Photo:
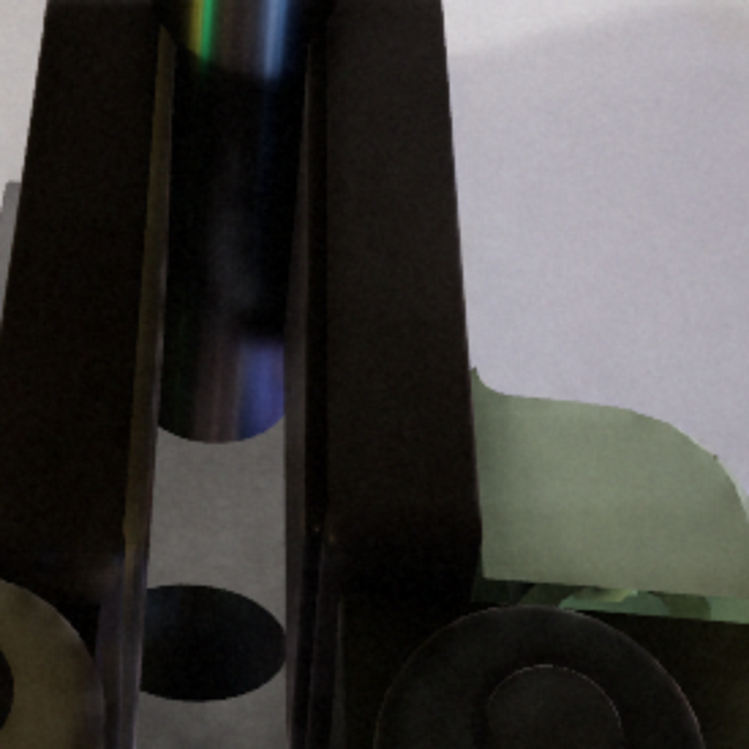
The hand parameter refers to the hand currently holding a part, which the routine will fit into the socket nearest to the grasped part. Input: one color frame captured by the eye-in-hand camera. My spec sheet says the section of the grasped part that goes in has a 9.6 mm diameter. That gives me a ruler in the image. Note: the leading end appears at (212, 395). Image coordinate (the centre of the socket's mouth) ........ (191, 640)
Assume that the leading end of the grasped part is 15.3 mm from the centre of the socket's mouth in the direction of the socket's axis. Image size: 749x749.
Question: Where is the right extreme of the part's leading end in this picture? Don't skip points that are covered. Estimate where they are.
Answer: (291, 401)

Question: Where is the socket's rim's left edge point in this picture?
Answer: (94, 633)

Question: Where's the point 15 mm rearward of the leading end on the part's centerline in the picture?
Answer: (227, 201)

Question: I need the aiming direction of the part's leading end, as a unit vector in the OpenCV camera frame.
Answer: [-0.08, 0.78, 0.62]

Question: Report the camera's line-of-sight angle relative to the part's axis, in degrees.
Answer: 46

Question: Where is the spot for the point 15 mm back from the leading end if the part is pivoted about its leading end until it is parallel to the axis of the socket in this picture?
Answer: (230, 165)

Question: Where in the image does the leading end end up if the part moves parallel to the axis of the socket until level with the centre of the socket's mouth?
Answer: (195, 606)

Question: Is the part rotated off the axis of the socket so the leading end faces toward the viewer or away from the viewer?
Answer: Away

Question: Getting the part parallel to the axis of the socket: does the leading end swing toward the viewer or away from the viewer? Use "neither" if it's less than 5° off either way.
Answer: Toward

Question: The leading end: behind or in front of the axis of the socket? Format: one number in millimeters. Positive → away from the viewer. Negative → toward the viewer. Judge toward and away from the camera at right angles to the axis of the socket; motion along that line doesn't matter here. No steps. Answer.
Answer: +3.5

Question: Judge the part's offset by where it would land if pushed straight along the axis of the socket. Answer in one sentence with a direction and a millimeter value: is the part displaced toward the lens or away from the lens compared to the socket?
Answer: It is displaced 3.5 mm away from the lens.

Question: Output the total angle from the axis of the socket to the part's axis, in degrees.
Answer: 15
